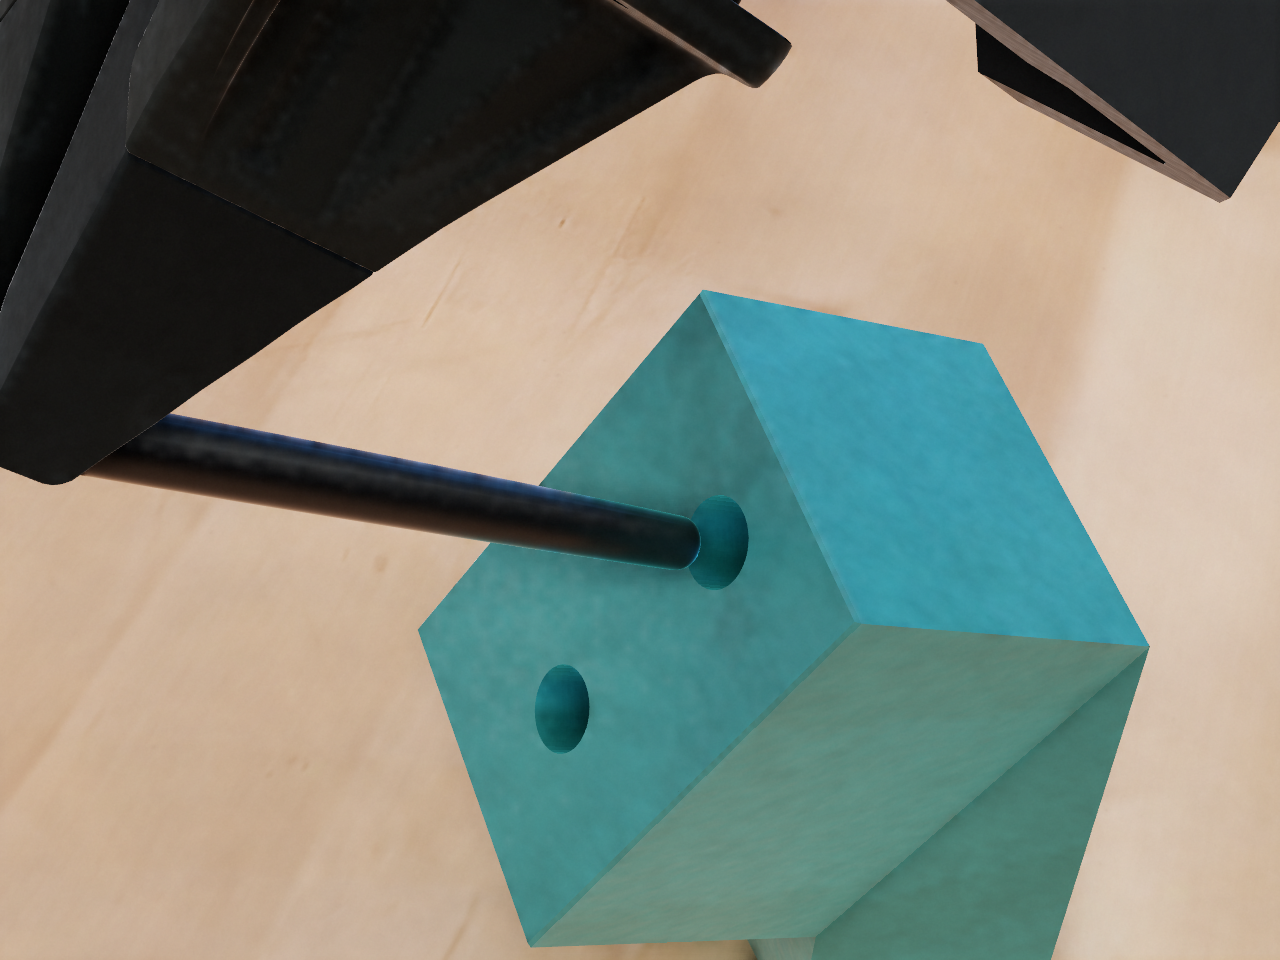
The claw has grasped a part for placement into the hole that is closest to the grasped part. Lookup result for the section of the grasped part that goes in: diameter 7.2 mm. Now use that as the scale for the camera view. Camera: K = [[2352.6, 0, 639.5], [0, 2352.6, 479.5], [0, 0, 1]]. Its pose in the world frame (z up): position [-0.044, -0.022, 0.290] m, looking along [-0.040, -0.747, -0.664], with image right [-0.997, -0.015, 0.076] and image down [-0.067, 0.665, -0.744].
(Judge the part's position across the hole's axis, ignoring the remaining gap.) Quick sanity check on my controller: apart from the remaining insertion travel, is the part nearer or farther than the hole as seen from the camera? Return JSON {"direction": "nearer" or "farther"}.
{"direction": "farther"}
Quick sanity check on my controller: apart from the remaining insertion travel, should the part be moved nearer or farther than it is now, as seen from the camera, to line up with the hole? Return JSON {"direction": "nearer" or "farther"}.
{"direction": "nearer"}
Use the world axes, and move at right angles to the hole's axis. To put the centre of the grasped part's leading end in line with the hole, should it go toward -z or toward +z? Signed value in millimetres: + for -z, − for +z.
-1.9
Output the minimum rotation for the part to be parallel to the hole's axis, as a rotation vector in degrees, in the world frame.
[-2, 3, 0]
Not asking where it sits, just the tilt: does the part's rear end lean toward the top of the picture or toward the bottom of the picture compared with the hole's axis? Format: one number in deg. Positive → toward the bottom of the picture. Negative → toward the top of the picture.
-3
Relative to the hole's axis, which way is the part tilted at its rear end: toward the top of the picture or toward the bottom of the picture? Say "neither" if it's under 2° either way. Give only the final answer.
up
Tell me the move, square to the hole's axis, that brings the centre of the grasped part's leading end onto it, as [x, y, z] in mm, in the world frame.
[-1.7, 1.2, 1.9]
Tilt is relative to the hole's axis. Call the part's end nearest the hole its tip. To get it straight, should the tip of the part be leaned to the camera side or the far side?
Lean it 2° to the camera side.
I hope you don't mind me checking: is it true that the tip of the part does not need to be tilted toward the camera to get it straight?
No
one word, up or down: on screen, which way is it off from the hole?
down
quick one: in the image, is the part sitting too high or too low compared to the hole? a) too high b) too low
b
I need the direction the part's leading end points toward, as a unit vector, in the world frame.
[-0.78, -0.40, -0.49]
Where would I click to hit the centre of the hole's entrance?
x=716, y=542
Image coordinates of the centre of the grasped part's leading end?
x=688, y=544
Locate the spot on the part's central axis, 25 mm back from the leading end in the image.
x=525, y=516
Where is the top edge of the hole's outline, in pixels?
x=721, y=494
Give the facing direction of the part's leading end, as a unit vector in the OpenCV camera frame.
[0.74, 0.15, 0.65]
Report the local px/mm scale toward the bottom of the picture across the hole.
8.4
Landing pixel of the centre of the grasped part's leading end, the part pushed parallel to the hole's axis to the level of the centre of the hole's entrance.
x=700, y=546
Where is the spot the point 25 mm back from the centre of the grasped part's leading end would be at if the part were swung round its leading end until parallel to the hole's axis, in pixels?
x=519, y=527
